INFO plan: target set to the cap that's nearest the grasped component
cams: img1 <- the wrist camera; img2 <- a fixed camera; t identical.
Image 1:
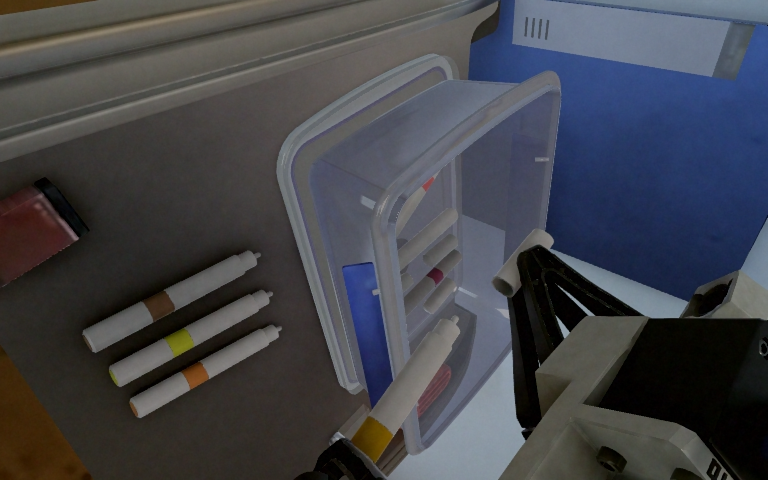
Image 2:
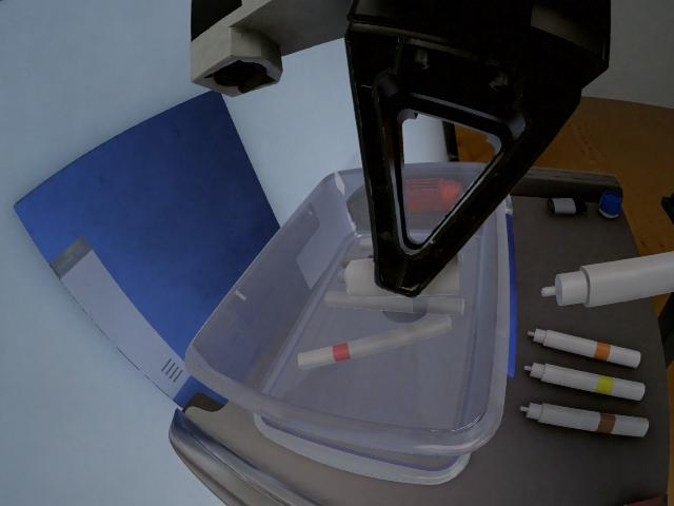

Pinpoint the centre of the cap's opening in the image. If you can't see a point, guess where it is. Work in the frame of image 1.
(503,287)
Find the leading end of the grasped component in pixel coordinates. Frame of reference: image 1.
(457,316)
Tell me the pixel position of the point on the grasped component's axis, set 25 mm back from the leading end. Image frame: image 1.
(427,358)
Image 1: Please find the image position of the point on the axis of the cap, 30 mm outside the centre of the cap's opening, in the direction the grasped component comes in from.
(466,332)
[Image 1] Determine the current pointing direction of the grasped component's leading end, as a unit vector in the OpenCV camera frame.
[0.58, -0.65, 0.50]
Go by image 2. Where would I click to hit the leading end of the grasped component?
(541,292)
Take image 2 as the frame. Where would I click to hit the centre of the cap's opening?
(458,273)
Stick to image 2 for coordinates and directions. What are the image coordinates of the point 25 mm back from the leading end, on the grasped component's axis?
(607,282)
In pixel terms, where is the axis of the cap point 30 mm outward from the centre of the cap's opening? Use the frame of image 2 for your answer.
(545,267)
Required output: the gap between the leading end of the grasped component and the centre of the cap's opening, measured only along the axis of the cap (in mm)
28.2 mm
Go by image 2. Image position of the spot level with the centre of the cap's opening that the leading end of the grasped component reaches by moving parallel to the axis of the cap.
(459,298)
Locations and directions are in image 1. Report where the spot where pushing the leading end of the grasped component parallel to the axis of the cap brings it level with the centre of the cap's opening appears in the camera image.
(491,274)
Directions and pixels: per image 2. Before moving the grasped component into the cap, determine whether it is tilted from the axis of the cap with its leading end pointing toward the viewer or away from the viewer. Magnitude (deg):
Away, 6°
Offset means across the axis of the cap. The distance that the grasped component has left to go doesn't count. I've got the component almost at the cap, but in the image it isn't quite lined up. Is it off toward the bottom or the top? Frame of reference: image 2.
bottom
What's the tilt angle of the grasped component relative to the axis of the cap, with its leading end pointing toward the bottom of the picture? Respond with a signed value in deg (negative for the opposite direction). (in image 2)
+2
